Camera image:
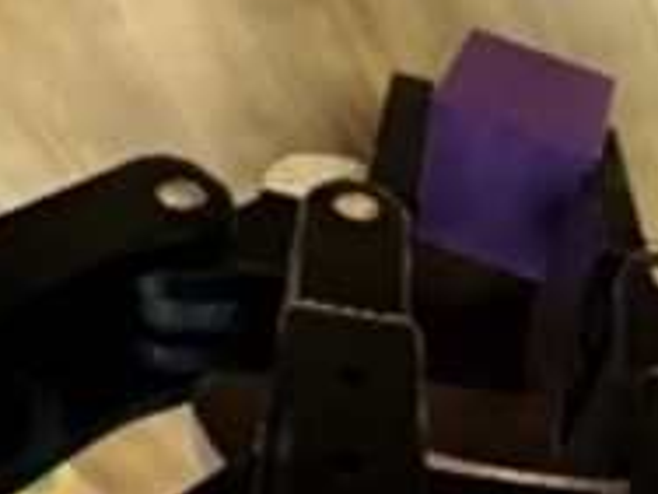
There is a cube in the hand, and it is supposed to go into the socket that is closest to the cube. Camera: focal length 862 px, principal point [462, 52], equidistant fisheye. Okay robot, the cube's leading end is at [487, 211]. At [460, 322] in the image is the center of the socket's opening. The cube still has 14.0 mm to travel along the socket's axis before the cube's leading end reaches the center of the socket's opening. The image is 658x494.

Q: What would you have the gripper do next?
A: Tilt the cube's tail end 7 degrees left, pivoting on its leading end. Turn it 13 degrees counterclockwise, as seen from its tail end. Shift the cube 1 mm left and 13 mm towards the camera. Then push it straight in.

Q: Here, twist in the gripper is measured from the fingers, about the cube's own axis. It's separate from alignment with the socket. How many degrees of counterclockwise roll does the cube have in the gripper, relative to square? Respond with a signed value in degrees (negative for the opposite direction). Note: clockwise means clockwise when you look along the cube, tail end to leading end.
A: -12
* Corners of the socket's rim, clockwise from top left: [386, 257], [539, 275], [544, 394], [368, 375]
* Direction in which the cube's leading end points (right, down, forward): [-0.25, 0.84, 0.48]
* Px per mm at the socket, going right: 6.0
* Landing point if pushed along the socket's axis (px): [476, 271]
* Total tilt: 7 degrees
